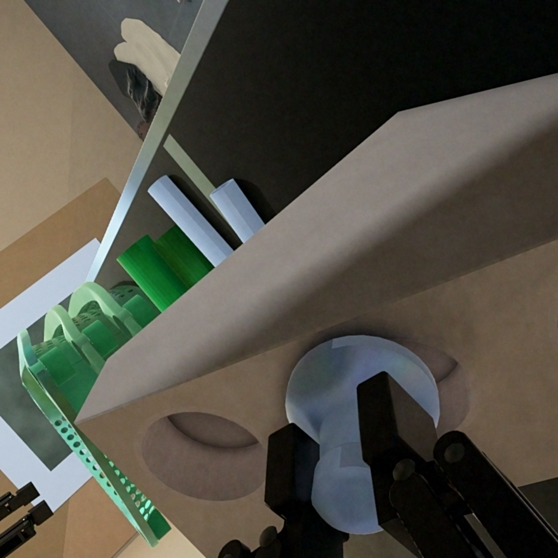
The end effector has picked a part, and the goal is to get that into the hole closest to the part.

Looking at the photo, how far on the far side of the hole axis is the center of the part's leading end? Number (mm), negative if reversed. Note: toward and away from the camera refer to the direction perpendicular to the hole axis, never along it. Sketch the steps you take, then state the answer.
Leading end at (361, 399), hole at (395, 396)
Gap along the axis ≈ 4.7 mm
Pushed straight in, it lands at (362, 385)
Its miss has a component of 10.3 px to the near side
Scale that way ≈ 3.06 px/mm
Offset = 10.3 / 3.06 = 3.4 mm
=> -3.4
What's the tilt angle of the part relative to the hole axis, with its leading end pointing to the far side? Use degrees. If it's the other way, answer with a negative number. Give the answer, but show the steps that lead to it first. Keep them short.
If it were straight, the part would be seen about 44° from end-on
It's seen about 37° from end-on
Its rear end leans 44 - 37 = 7° to the near side, so its leading end points to the far side
=> +7
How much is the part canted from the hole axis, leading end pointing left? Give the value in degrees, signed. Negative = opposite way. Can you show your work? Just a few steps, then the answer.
Leading end at (361, 399)
30 mm back along its center line: (357, 493)
If it were straight, that would be at (357, 505)
The difference has a component of 0.0 px right
At about 5.14 px/mm, that's 0.0 / 5.14 = 0.0 mm
Its rear end leans asin(0.0 / 30) = 0° that way
=> 0
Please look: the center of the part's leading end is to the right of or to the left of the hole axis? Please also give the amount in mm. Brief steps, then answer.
Leading end at (361, 399), hole at (395, 396)
Gap along the axis ≈ 4.7 mm
Pushed straight in, it lands at (362, 385)
Its miss has a component of 33.6 px left
Scale that way ≈ 4.19 px/mm
Offset = 33.6 / 4.19 = 8.0 mm
=> Left, 8.0 mm
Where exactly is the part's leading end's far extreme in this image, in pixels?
(362, 456)
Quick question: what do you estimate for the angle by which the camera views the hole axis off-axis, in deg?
44 degrees
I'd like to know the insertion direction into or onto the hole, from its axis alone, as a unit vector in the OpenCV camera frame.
[0.13, -0.55, 0.82]
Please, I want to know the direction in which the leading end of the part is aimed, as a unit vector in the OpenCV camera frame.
[0.14, -0.45, 0.88]
